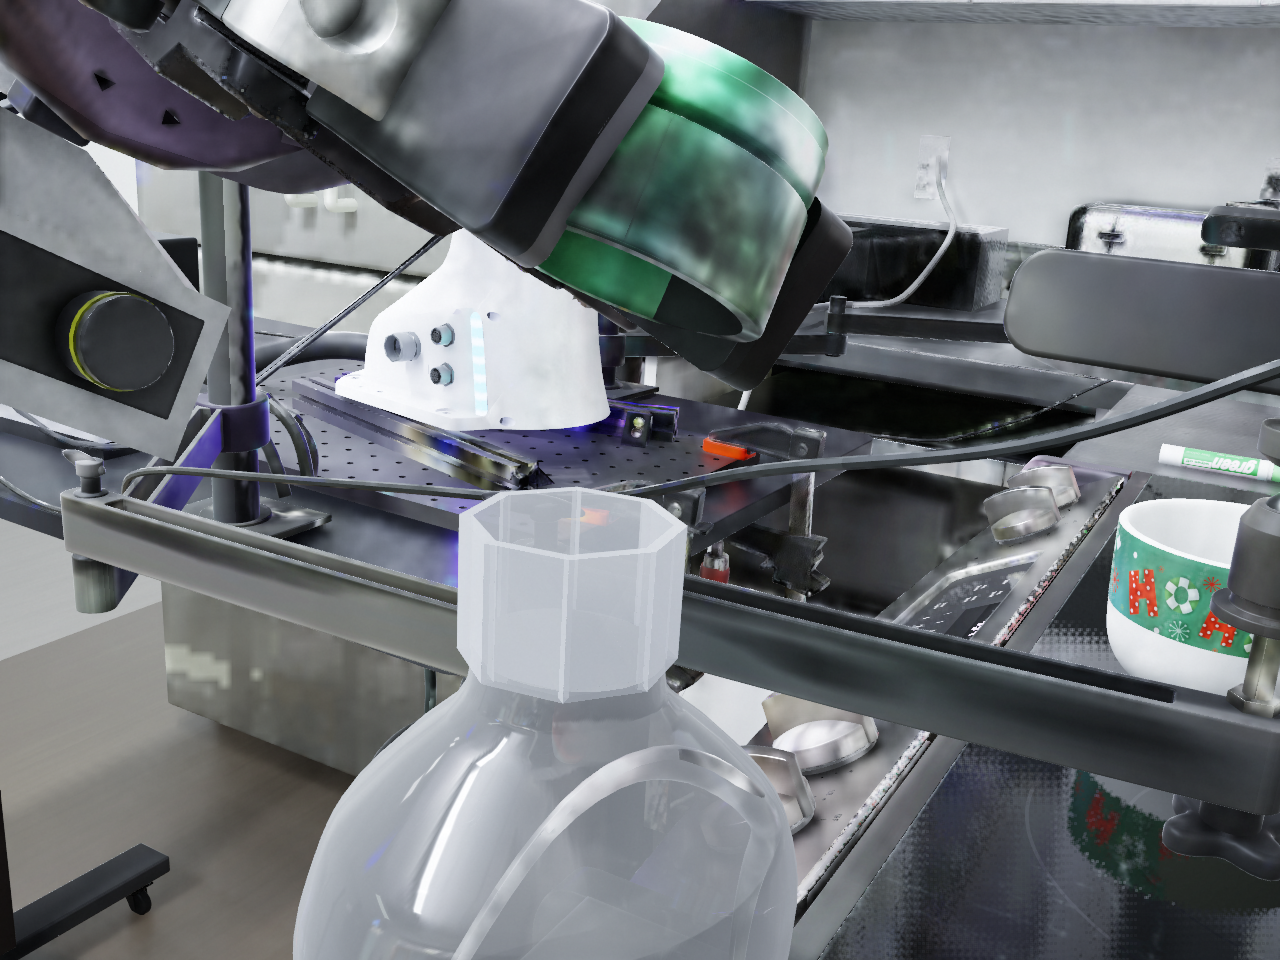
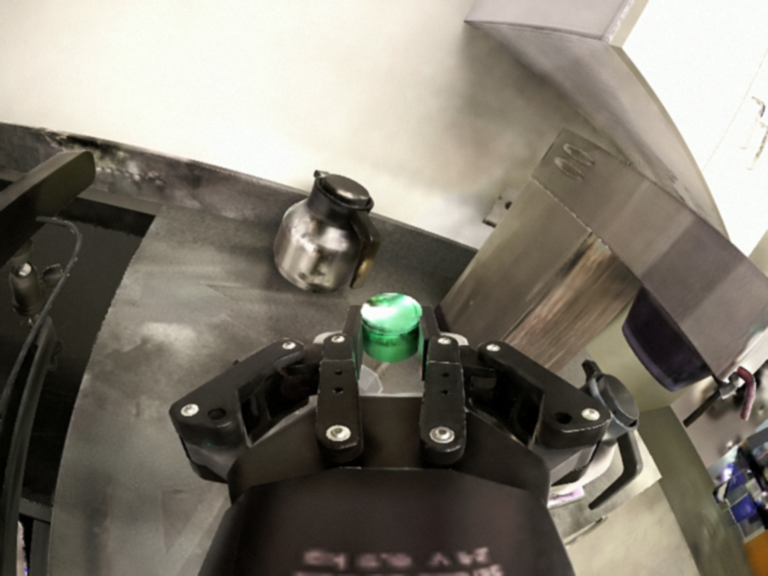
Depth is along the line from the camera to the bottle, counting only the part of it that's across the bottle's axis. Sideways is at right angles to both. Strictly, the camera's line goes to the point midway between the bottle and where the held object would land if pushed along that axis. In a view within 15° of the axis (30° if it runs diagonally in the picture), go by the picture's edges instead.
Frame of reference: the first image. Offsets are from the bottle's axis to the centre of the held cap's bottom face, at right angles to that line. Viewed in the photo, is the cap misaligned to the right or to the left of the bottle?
Right
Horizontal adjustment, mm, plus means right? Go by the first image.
-3.5 mm
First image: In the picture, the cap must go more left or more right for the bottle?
More left
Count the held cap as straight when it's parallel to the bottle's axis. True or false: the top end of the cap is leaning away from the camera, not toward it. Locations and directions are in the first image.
True
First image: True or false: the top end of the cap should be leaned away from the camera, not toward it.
False
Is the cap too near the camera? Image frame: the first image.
Yes
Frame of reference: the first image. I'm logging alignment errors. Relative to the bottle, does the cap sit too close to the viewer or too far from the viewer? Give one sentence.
It sits too close to the viewer.
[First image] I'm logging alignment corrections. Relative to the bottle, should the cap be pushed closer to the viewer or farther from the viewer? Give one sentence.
It should be pushed farther from the viewer.
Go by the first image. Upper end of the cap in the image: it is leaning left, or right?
right
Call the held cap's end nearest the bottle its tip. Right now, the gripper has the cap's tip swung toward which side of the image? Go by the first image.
Left
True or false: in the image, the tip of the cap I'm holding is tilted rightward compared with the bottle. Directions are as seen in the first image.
False
